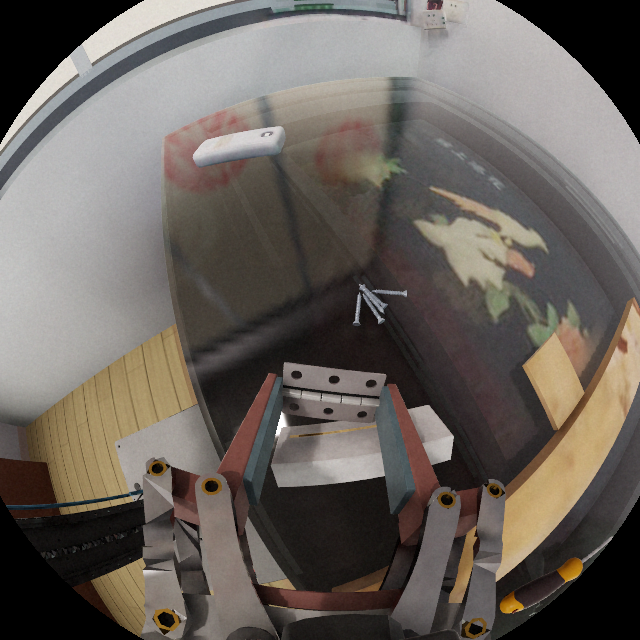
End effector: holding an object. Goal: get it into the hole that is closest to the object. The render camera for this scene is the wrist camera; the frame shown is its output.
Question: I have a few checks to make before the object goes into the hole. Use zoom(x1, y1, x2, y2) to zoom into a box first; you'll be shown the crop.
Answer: zoom(230, 320, 410, 500)
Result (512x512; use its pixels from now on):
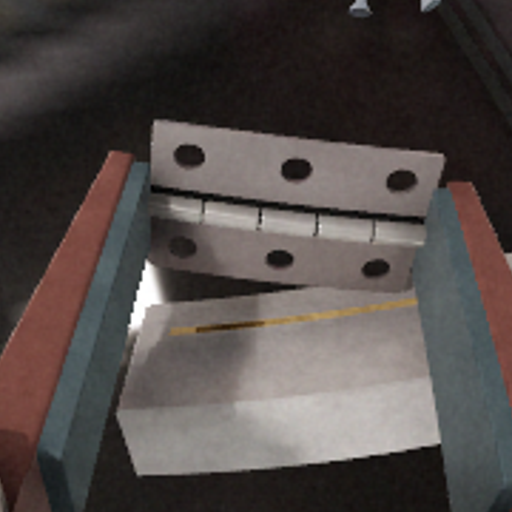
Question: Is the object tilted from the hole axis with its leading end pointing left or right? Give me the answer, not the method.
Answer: left
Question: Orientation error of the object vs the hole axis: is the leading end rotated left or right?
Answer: left
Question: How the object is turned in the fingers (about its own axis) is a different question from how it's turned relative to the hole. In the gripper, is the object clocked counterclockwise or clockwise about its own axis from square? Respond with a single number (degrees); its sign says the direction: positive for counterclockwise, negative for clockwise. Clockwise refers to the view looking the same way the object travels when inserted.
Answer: -1
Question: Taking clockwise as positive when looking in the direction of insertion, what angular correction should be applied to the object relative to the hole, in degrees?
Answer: -3°
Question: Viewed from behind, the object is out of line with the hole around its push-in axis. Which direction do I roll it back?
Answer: Counterclockwise
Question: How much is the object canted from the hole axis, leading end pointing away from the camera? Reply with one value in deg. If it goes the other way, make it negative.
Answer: 15
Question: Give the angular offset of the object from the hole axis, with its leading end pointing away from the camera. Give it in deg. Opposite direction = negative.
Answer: 15
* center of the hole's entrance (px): x=322, y=315
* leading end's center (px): x=276, y=280
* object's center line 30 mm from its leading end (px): x=299, y=154
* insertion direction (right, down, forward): [0.15, 0.98, 0.15]
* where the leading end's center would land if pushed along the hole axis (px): x=282, y=317
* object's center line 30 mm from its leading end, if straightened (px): x=252, y=135
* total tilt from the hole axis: 21°
